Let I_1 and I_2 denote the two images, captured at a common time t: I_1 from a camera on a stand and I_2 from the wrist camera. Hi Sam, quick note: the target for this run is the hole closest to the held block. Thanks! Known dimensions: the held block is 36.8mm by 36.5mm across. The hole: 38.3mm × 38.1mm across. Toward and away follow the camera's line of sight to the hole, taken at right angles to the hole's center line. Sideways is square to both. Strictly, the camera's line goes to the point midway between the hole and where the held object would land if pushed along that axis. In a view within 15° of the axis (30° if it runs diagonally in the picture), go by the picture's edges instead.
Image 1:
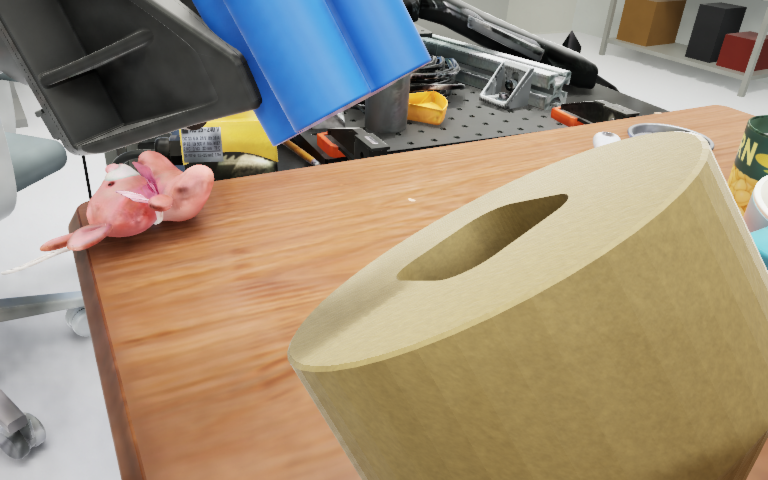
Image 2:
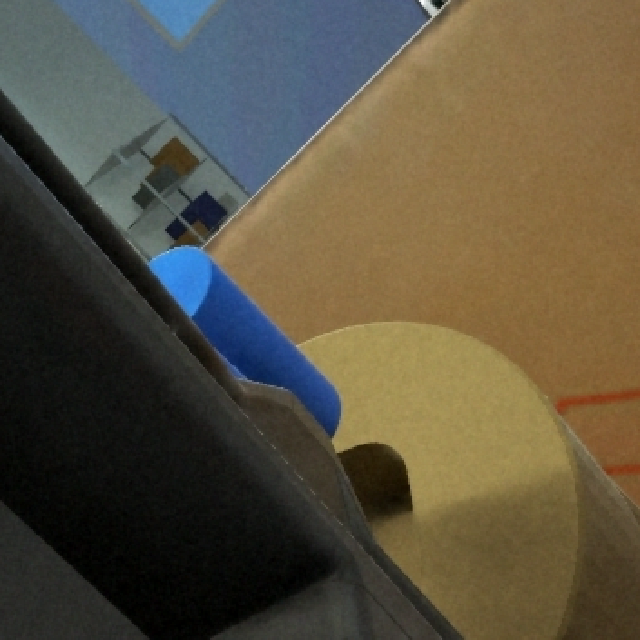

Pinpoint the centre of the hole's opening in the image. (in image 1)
(477, 238)

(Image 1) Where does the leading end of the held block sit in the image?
(350, 105)

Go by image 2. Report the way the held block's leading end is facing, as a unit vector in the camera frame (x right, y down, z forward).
[0.57, 0.58, 0.58]

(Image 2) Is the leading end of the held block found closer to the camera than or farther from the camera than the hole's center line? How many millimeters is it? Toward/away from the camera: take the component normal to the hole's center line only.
Closer, 12 mm

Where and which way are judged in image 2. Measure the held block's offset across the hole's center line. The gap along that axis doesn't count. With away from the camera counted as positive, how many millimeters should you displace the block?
12 mm

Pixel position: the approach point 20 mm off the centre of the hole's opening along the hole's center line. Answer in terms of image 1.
(437, 164)

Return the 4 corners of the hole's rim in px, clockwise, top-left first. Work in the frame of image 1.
(383, 280), (491, 207), (586, 188), (458, 280)

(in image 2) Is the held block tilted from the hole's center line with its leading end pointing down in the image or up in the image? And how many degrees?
Down, 1 degree

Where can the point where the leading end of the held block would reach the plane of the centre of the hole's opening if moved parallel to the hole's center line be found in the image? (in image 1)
(434, 256)

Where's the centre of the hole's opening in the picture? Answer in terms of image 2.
(330, 539)

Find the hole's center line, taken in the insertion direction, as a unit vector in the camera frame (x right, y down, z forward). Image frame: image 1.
[0.49, 0.86, 0.15]

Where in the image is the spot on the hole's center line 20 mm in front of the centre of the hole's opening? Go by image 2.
(279, 499)

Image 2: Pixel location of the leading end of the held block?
(255, 482)

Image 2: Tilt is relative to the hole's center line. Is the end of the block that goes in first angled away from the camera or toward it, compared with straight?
toward

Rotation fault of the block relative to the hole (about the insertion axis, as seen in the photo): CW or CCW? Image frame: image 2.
CCW

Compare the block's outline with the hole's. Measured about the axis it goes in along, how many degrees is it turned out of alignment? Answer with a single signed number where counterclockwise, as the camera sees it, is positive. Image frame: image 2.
+2 degrees

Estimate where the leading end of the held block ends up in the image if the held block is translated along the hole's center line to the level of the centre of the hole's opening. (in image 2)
(369, 572)

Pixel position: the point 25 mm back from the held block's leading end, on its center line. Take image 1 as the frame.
(298, 6)

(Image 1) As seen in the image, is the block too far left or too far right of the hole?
Too far left
